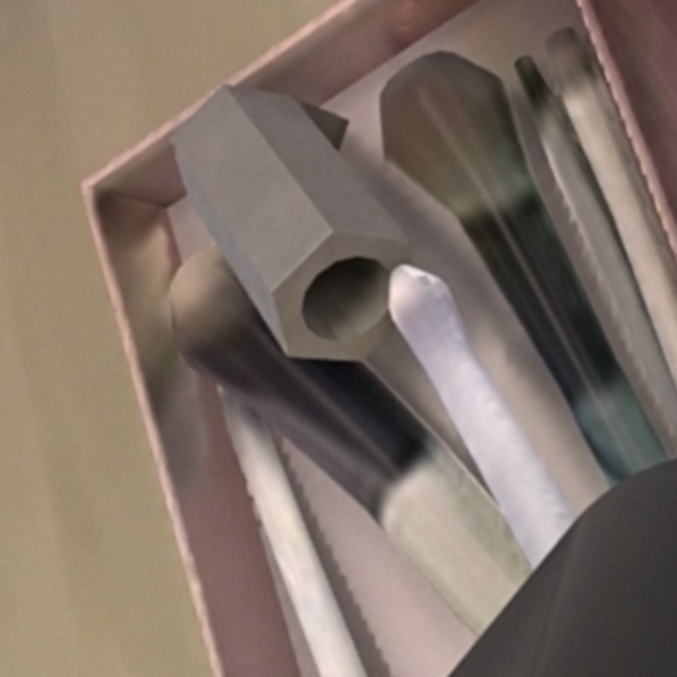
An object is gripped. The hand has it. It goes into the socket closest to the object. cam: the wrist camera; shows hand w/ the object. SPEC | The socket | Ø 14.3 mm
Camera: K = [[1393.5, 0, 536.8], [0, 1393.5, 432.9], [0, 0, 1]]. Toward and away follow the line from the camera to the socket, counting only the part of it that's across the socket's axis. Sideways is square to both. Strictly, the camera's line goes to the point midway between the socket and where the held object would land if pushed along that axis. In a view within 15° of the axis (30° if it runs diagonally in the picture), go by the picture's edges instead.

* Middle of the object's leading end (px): (403, 277)
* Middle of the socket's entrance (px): (348, 299)
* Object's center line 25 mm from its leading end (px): (456, 369)
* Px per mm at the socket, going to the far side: 5.4
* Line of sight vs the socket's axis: 40.3°
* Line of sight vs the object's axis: 33.0°
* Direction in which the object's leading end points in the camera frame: [-0.35, -0.56, 0.75]
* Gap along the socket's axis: 3.2 mm
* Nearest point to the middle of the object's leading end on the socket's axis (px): (356, 311)
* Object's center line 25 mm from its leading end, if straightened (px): (481, 376)
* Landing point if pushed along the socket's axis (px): (394, 265)

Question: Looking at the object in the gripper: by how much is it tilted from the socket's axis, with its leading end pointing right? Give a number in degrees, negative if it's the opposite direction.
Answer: 4.8

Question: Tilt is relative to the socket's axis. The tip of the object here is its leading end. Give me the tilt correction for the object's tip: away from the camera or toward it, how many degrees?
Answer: Toward the camera, 8.1°

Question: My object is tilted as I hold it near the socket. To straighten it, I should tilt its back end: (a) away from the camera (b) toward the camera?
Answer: a
